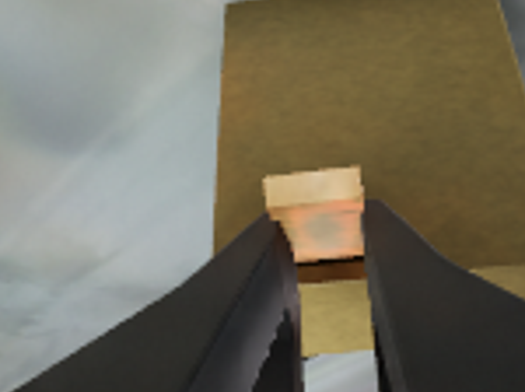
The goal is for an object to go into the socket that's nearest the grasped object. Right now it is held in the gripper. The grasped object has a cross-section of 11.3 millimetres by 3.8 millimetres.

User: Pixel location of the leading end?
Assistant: [331, 246]
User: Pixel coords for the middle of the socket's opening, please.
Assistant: [332, 243]
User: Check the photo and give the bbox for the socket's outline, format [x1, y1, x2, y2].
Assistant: [283, 219, 383, 268]
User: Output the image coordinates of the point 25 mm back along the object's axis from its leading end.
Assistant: [315, 195]
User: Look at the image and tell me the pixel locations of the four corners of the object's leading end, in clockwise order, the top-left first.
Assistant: [293, 238], [366, 230], [369, 254], [295, 262]
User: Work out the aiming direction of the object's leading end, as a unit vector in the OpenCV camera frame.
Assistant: [0.15, 0.18, 0.97]
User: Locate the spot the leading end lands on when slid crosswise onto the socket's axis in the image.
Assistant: [330, 233]
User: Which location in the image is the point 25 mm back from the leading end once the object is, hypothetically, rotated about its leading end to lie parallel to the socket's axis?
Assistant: [309, 134]
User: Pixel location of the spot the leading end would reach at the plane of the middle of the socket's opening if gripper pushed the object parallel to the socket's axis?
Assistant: [333, 255]
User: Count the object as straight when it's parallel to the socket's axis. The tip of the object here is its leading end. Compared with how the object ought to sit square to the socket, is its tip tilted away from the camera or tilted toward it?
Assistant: Away from the camera
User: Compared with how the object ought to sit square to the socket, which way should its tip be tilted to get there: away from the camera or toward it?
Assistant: Toward it
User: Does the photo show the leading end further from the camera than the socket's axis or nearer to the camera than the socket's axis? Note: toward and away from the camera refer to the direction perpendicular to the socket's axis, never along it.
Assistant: nearer
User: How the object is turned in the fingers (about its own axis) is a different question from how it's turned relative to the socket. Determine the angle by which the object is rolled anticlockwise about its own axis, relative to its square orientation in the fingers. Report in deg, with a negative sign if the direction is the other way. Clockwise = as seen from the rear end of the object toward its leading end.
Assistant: 0.2
